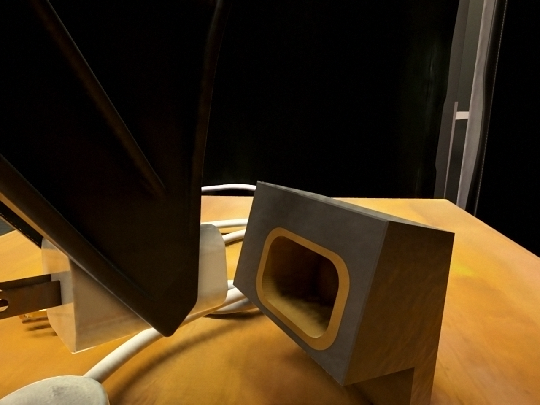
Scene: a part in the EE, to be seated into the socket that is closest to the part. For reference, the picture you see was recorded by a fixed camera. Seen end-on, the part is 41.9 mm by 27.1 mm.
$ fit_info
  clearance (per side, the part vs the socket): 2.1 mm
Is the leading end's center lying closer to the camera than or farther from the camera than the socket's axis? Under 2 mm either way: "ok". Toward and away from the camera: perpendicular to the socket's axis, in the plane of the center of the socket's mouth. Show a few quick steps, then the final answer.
Leading end at [193, 260], socket at [295, 281]
Gap along the axis ≈ 44.4 mm
Pushed straight in, it lands at [289, 264]
Its miss has a component of 6.1 px farther from the camera
Scale that way ≈ 1.51 px/mm
Offset = 6.1 / 1.51 = 4.0 mm
So: Farther
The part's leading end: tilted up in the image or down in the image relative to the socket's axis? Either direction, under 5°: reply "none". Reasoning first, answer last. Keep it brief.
Leading end at [193, 260]
50 mm back along its center line: [16, 296]
If it were straight, that would be at [17, 252]
The difference has a component of 43.8 px down in the image
At about 4.0 px/mm, that's 43.8 / 4.0 = 11.0 mm
Its rear end leans asin(11.0 / 50) = 13° that way, so its leading end points up in the image
So: Up
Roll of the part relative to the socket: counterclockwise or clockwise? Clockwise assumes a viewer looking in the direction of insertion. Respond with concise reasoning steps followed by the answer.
Across its leading end, its midline runs from [190, 222] to [195, 298]
Matched to the socket, that would run from [195, 224] to [190, 295]
So it's rolled about 14° counterclockwise
So: Counterclockwise
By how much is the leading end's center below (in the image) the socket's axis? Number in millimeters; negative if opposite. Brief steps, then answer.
Leading end at [193, 260], socket at [295, 281]
Gap along the axis ≈ 44.4 mm
Pushed straight in, it lands at [289, 264]
Its miss has a component of 16.8 px up in the image
Scale that way ≈ 2.39 px/mm
Offset = 16.8 / 2.39 = 7.0 mm
So: -7.0
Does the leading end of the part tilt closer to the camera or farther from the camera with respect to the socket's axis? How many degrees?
Farther, 6°
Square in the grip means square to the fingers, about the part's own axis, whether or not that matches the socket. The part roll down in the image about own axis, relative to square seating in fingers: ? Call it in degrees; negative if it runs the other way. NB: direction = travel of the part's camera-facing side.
0
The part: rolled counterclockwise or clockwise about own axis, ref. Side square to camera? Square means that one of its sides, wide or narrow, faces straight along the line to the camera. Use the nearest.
Clockwise
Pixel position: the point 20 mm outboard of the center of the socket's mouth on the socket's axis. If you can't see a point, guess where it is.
[255, 281]
